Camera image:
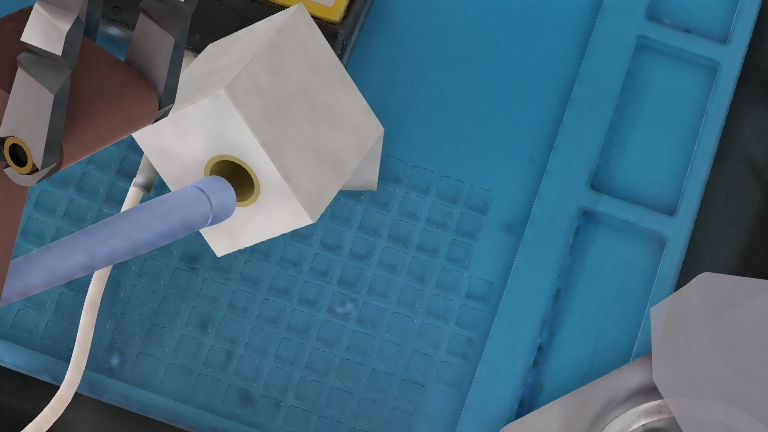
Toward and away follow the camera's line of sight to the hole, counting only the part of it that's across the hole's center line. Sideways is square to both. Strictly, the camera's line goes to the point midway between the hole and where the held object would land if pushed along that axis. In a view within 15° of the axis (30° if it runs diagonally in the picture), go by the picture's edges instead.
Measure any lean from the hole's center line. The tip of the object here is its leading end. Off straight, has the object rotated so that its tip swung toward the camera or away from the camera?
Away from the camera
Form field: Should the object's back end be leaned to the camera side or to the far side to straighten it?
The back end should be leaned 11° to the far side.
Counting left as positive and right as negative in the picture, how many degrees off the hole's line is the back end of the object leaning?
17°
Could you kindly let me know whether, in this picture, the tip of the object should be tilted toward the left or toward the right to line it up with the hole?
The tip should be tilted toward the left.
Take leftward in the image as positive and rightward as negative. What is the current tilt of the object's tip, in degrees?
-17°
